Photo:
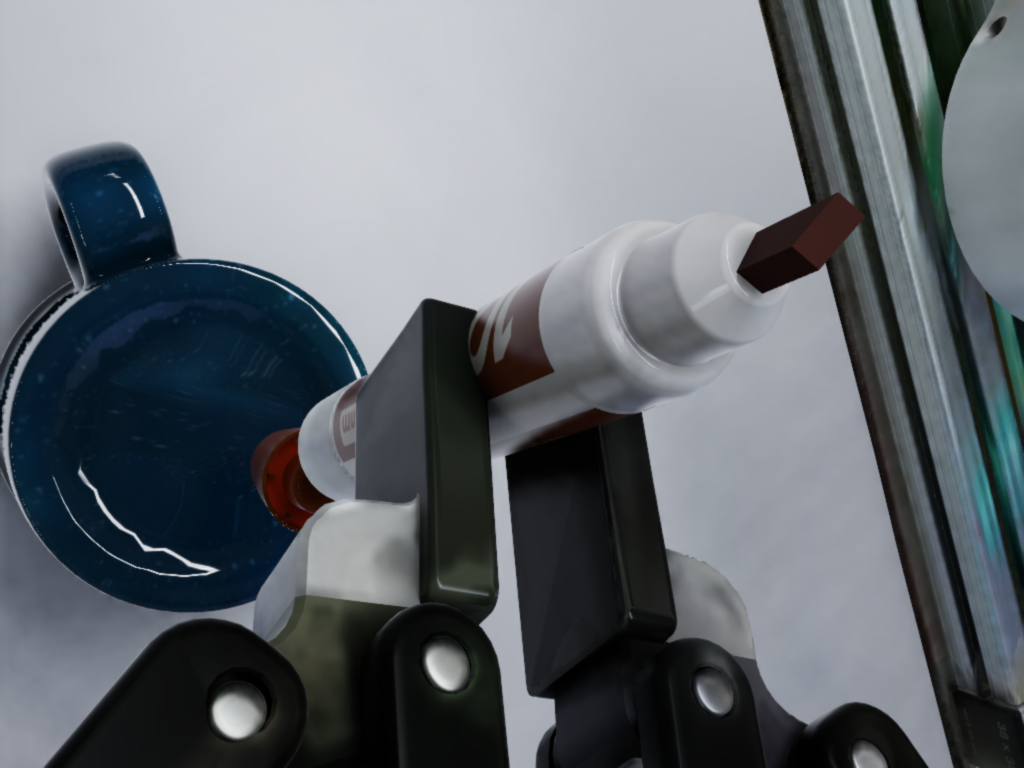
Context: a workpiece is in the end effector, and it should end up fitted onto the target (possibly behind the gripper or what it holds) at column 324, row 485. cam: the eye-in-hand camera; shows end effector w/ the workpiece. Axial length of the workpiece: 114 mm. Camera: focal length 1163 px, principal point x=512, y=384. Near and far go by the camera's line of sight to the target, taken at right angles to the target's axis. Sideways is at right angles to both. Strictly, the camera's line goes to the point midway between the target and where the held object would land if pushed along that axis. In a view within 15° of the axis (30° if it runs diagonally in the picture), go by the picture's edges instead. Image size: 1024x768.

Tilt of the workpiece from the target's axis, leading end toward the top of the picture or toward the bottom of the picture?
down
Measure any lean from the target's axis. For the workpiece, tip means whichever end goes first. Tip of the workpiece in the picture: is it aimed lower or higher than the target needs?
lower
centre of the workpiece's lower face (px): x=351, y=448
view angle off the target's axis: 16 deg
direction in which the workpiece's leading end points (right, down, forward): [-0.45, 0.20, 0.87]
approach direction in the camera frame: [-0.40, -0.04, 0.91]
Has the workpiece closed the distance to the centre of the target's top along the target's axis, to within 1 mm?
no
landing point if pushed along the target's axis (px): x=334, y=442
